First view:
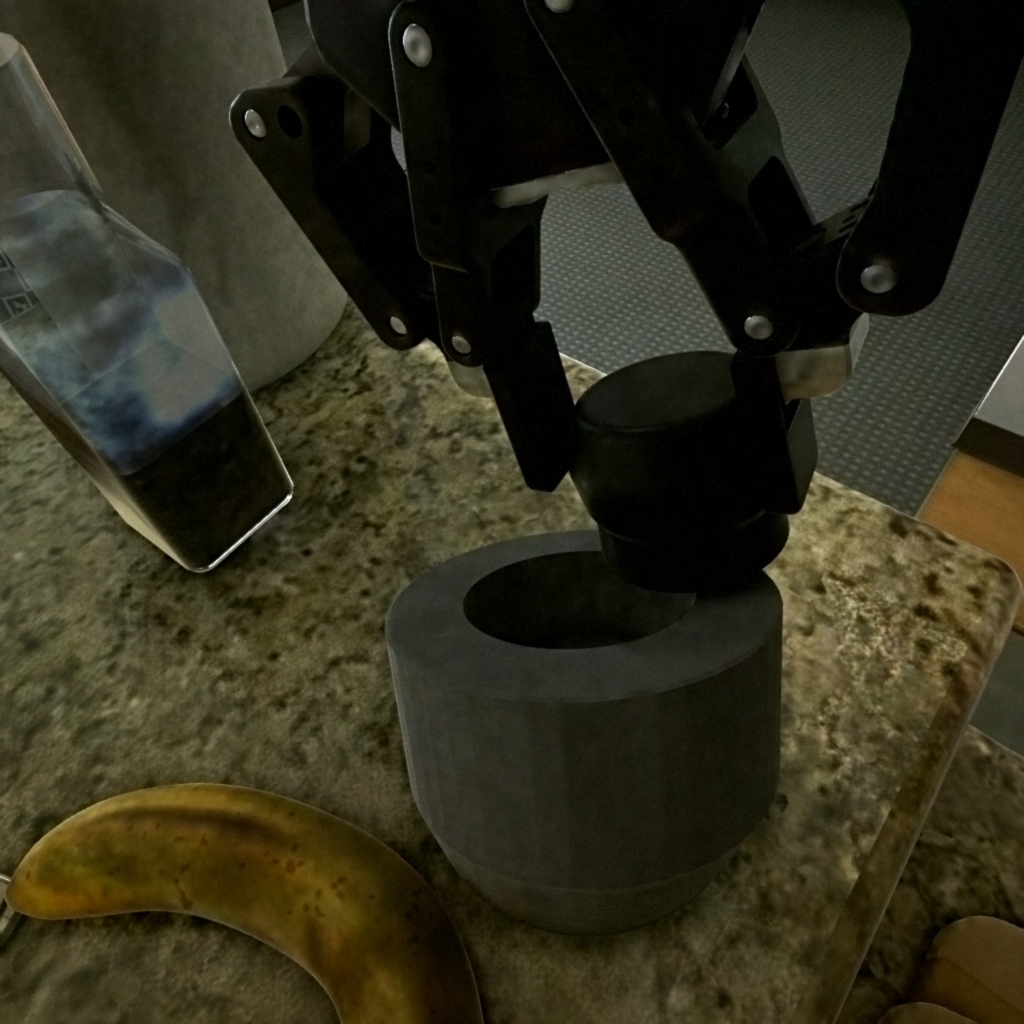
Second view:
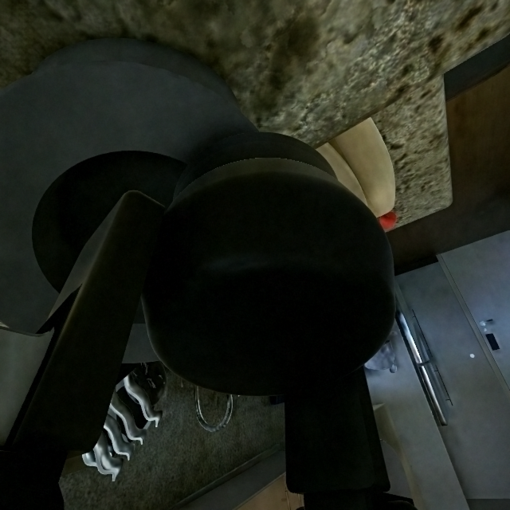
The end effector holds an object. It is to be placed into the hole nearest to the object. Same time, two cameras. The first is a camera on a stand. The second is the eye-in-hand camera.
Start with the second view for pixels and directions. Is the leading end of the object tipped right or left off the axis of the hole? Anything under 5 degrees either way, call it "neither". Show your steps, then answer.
Leading end at [257, 216]
30 mm back along its center line: [267, 295]
If it were straight, that would be at [299, 270]
The difference has a component of 33.7 px left
At about 4.71 px/mm, that's 33.7 / 4.71 = 7.2 mm
Its rear end leans asin(7.2 / 30) = 14° that way, so its leading end points right
So: Right

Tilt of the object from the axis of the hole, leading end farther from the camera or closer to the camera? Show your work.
Leading end at [257, 216]
30 mm back along its center line: [267, 295]
If it were straight, that would be at [299, 270]
The difference has a component of 19.4 px farther from the camera
At about 3.82 px/mm, that's 19.4 / 3.82 = 5.1 mm
Its rear end leans asin(5.1 / 30) = 10° that way, so its leading end points closer to the camera
So: Closer

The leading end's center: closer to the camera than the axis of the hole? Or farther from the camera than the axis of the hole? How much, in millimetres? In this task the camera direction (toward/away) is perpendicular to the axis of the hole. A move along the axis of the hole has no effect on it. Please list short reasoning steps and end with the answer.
The second view: leading end at [257, 216], hole at [145, 249]
The first view: leading end at [692, 534], hole at [577, 592]
Let g be the gap along the axis, d the offset away from the second view's camera, and s the offset to the right in the second view
s ≈ 33.9 mm
In the second view it looks -11.9 mm out along the axis: 0.46 g + 0.82 d - 0.34 s = -11.9
In the first view it looks 13.1 mm out along the axis: 0.91 g - 0.39 d + 0.13 s = 13.1
Solving: g = 7.5 mm, d = -4.7 mm
So: Closer, 4.7 mm

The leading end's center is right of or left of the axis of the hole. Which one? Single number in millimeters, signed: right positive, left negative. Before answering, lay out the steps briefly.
Leading end at [257, 216], hole at [145, 249]
Gap along the axis ≈ 7.6 mm
Pushed straight in, it lands at [250, 206]
Its miss has a component of 112.9 px right
Scale that way ≈ 3.33 px/mm
Offset = 112.9 / 3.33 = 33.9 mm
So: 33.9
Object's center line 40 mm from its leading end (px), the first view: [665, 395]
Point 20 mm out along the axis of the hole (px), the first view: [571, 516]
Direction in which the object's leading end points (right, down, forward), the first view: [0.28, 0.82, 0.49]
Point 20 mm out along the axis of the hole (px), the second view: [142, 287]
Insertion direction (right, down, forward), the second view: [-0.27, -0.48, 0.84]
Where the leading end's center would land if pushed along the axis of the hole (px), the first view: [692, 561]
